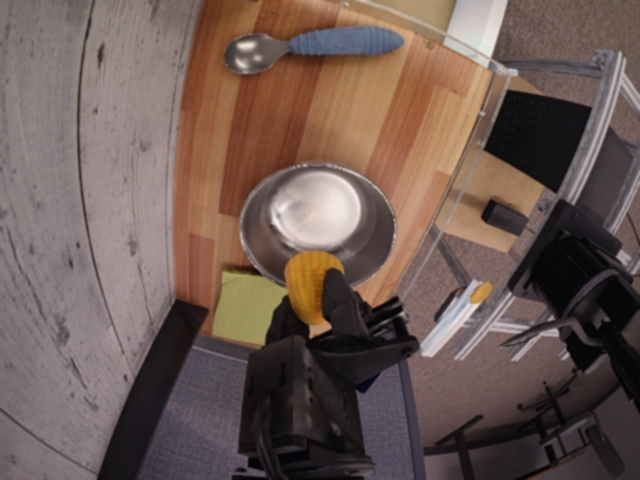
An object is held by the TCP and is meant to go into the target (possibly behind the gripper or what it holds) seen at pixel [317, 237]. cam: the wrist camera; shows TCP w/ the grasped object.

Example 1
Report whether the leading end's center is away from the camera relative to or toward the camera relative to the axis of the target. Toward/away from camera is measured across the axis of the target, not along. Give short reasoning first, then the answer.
Leading end at (314, 274), target at (317, 237)
Gap along the axis ≈ 27.9 mm
Pushed straight in, it lands at (315, 251)
Its miss has a component of 13.9 px away from the camera
Scale that way ≈ 1.12 px/mm
Offset = 13.9 / 1.12 = 12.4 mm
Final answer: away
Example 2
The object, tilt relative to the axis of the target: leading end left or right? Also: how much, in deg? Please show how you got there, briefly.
Leading end at (314, 274)
30 mm back along its center line: (314, 307)
If it were straight, that would be at (313, 305)
The difference has a component of 1.3 px right
At about 1.66 px/mm, that's 1.3 / 1.66 = 0.8 mm
Its back end leans asin(0.8 / 30) = 2° that way, so its leading end points left
Final answer: 2° left
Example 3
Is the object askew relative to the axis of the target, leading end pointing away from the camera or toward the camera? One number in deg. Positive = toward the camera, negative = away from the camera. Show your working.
If it were straight, the object would be seen about 38° from end-on
It's seen about 41° from end-on
Its back end leans 41 - 38 = 3° away from the camera, so its leading end points toward the camera
Final answer: 3
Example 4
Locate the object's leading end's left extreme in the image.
(284, 273)
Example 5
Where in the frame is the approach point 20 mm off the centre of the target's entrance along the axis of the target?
(317, 253)
